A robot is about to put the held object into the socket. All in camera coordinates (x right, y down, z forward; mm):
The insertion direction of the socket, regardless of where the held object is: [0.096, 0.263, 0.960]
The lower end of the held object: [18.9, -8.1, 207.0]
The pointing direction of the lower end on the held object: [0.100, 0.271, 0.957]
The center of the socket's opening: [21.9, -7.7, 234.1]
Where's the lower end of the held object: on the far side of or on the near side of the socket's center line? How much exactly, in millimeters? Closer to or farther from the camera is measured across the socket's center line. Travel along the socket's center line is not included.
6.8 mm to the near side

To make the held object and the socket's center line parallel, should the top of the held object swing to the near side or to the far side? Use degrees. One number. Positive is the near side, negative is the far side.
+0.5

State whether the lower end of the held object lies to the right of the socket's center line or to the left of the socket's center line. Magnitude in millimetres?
0.4 mm left

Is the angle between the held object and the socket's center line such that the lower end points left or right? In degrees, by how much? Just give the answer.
0.2 degrees right
